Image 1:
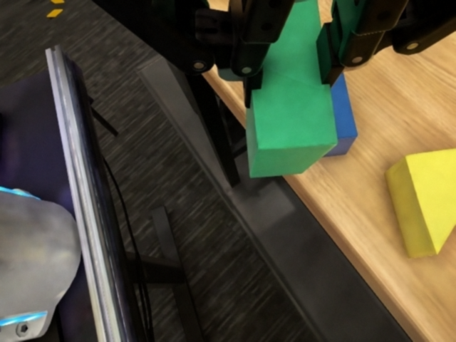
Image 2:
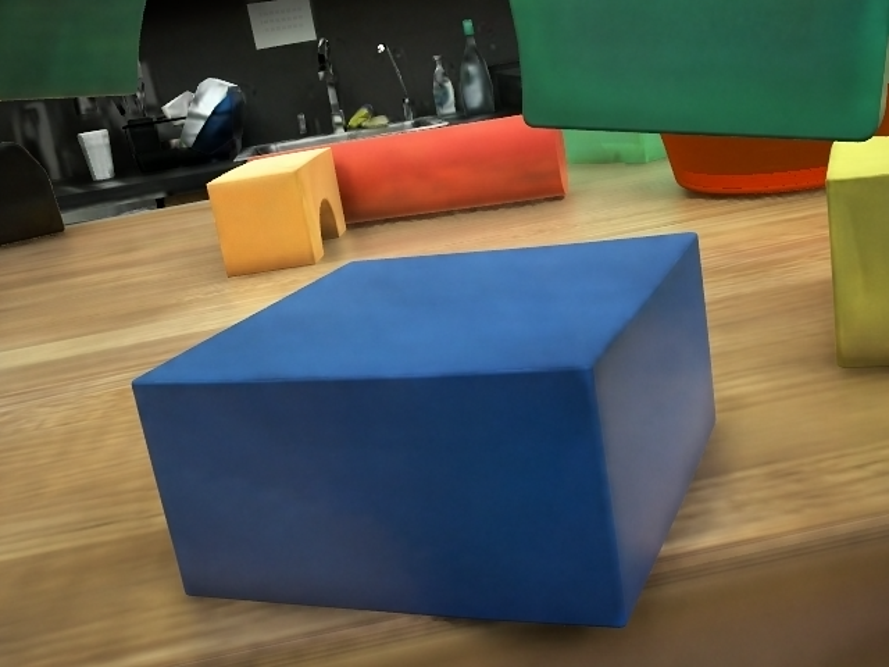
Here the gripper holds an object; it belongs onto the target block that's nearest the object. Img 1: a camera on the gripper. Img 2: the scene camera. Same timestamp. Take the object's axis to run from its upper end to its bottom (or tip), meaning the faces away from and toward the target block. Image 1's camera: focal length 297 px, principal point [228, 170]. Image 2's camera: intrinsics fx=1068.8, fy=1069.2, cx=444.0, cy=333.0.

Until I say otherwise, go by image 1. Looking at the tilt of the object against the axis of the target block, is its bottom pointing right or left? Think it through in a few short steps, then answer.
Bottom at [265, 76]
30 mm back along its center line: [270, 53]
If it were straight, that would be at [265, 47]
The difference has a component of 5.4 px right
At about 1.55 px/mm, that's 5.4 / 1.55 = 3.5 mm
Its upper end leans asin(3.5 / 30) = 7° that way, so its bottom points left
Answer: left
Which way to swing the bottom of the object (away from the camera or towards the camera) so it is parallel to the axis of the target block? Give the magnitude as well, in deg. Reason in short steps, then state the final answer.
If it were straight, the object would be seen about 37° from end-on
It's seen about 29° from end-on
Its upper end leans 37 - 29 = 8° towards the camera, so its bottom points away from the camera
Answer: 8° towards
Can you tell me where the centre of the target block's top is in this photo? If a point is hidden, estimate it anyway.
[303, 102]
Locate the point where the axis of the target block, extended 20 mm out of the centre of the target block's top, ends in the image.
[306, 88]
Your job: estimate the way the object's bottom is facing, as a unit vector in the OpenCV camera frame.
[0.03, 0.19, 0.98]
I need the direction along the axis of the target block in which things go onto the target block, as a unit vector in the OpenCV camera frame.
[0.13, 0.34, 0.93]
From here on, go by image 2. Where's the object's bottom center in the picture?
[286, 107]
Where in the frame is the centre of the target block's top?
[439, 299]
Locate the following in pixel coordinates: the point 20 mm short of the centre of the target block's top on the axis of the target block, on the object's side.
[419, 183]
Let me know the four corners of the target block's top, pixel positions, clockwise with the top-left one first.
[121, 382], [350, 259], [702, 230], [594, 369]
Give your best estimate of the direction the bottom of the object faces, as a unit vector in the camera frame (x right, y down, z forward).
[-0.02, 0.97, 0.25]
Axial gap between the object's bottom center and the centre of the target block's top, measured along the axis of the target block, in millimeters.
36.7 mm
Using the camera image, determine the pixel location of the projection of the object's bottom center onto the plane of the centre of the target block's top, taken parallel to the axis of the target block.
[337, 361]
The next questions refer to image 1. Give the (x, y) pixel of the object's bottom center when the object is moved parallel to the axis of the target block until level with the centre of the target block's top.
[266, 103]
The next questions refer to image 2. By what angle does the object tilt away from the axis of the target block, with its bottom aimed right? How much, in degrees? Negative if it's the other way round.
-10
